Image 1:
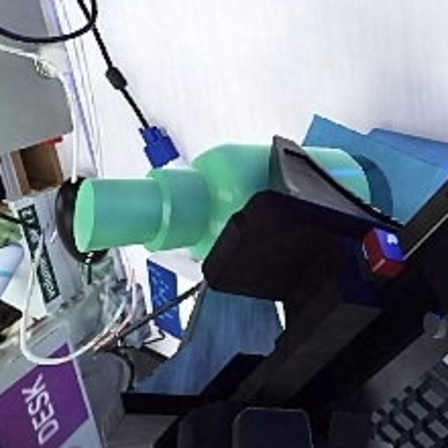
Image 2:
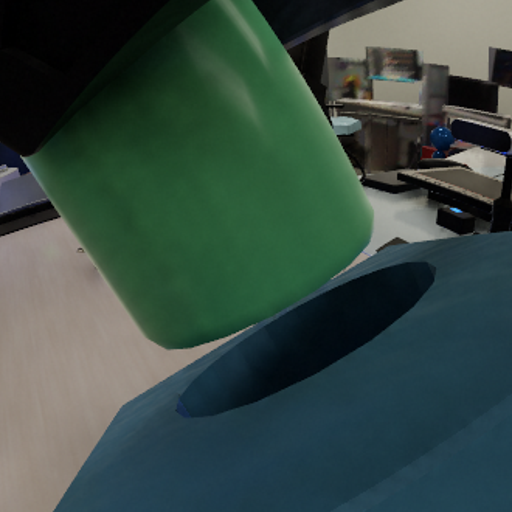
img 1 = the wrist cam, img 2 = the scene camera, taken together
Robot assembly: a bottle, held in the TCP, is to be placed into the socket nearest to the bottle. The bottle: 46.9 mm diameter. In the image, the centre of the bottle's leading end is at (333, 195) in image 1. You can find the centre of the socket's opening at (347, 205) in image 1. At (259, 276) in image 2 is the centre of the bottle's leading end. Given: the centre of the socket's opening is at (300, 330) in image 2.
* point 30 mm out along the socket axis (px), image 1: (309, 197)
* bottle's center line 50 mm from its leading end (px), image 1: (251, 202)
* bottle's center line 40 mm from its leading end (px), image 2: (143, 88)
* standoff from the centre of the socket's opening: 1.21 cm
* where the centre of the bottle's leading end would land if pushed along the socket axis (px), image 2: (292, 331)
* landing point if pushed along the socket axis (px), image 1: (347, 199)
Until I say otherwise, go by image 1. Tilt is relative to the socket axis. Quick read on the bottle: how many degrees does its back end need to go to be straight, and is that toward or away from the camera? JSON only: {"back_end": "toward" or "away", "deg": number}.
{"back_end": "toward", "deg": 3}
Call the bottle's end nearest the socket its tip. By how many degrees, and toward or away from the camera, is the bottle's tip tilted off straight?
3 degrees, toward the camera.
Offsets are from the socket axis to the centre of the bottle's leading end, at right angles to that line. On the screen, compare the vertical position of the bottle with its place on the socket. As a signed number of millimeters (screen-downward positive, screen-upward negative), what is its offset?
-3.1 mm
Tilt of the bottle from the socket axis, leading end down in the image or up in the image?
up
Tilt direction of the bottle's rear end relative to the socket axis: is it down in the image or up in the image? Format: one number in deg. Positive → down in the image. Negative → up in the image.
11
